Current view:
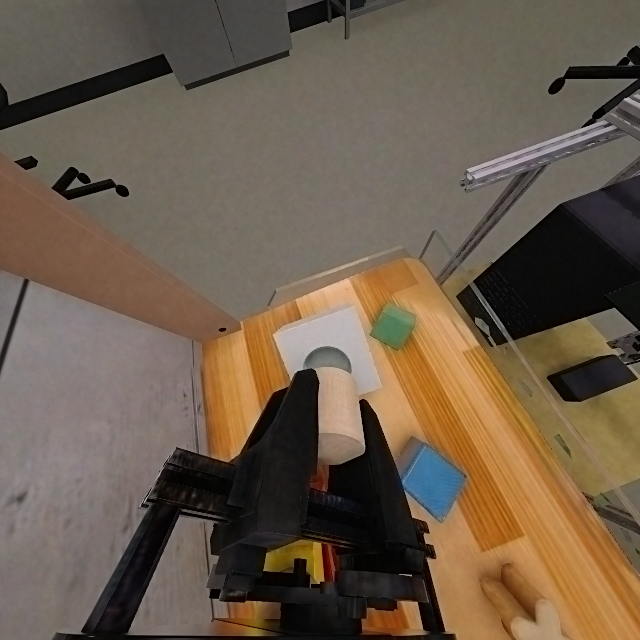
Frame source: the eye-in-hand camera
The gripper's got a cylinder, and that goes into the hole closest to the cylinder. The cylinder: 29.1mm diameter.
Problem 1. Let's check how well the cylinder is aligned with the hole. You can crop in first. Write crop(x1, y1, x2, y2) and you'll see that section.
crop(220, 290, 400, 470)
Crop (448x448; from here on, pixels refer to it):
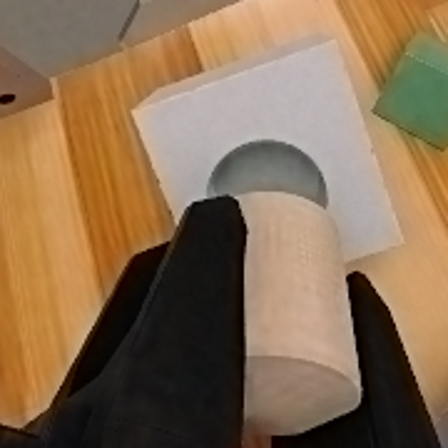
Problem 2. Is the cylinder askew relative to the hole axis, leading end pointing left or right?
right
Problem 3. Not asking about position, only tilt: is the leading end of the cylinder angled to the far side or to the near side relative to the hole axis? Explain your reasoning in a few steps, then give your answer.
If it were straight, the cylinder would be seen about 26° from end-on
It's seen about 53° from end-on
Its back end leans 53 - 26 = 27° to the far side, so its leading end points to the near side
=> near side
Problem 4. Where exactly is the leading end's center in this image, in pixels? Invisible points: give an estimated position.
(267, 237)
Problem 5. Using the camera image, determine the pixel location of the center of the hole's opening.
(266, 199)
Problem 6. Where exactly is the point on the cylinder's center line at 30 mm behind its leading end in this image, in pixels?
(268, 399)
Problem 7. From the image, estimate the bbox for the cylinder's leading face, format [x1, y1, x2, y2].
[196, 189, 338, 278]
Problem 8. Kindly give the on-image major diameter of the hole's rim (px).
122 px
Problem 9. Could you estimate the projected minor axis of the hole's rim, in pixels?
116 px
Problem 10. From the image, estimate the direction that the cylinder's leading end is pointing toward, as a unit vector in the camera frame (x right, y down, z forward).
[0.03, -0.58, 0.81]
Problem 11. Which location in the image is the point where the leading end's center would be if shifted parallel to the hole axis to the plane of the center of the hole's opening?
(266, 200)
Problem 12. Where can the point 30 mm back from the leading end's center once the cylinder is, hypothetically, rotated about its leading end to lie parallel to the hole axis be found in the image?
(271, 331)
